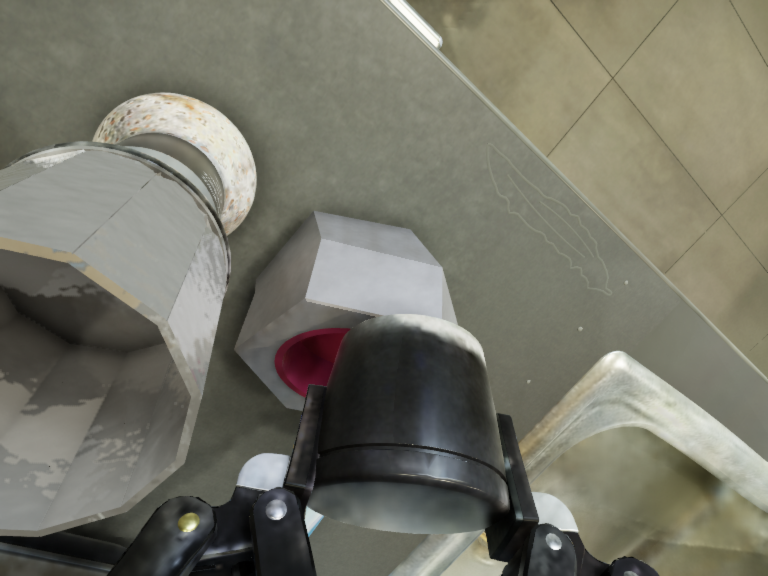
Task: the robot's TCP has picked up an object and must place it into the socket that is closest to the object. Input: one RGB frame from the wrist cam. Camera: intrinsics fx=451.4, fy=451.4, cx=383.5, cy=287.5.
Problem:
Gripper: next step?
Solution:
Tilt the object's tail end 3 degrees nearer to the camera, pivoting on its leading end. Shift the object 21 mm to the left and 29 mm further from the camera. Then push it straight in.
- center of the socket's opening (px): [352, 375]
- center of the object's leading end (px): [410, 353]
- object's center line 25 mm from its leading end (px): [406, 421]
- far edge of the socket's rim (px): [351, 407]
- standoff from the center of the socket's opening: 6 mm
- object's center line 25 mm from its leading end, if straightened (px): [407, 420]
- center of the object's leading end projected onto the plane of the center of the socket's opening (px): [411, 339]
